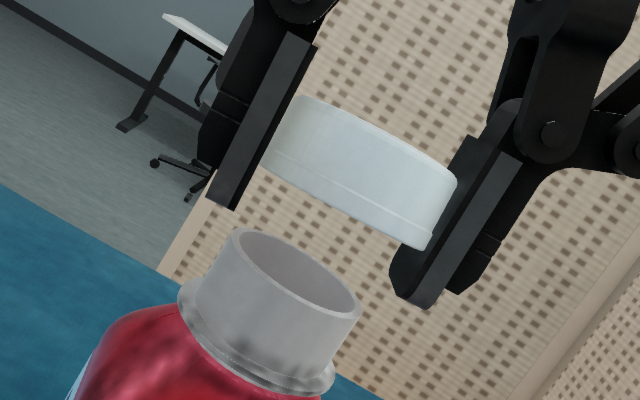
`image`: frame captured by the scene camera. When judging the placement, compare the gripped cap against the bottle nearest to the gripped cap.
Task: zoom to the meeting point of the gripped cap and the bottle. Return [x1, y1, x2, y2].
[160, 80, 440, 360]
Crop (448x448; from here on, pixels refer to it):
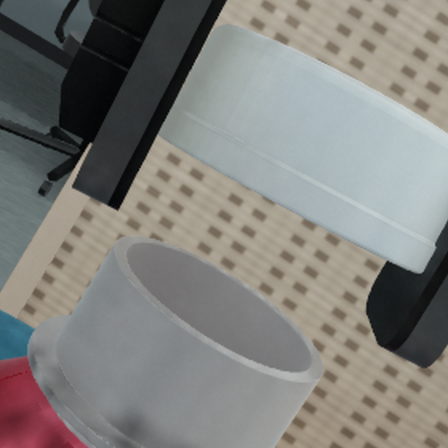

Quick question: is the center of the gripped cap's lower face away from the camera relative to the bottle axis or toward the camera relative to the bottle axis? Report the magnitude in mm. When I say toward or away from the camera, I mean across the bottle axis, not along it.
Toward, 0.4 mm

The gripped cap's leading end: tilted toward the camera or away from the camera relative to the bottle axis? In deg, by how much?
Toward, 7.6°

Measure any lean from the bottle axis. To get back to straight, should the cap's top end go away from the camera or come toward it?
Toward
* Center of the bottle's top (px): (221, 303)
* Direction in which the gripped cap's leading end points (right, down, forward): [-0.47, 0.88, 0.04]

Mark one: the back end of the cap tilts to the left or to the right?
left

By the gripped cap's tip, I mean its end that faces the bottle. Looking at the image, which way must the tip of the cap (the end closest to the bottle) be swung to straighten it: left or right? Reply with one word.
left
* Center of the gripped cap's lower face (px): (287, 202)
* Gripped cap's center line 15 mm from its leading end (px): (340, 104)
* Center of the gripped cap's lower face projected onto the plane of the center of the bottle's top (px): (221, 304)
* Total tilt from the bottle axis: 9.0°
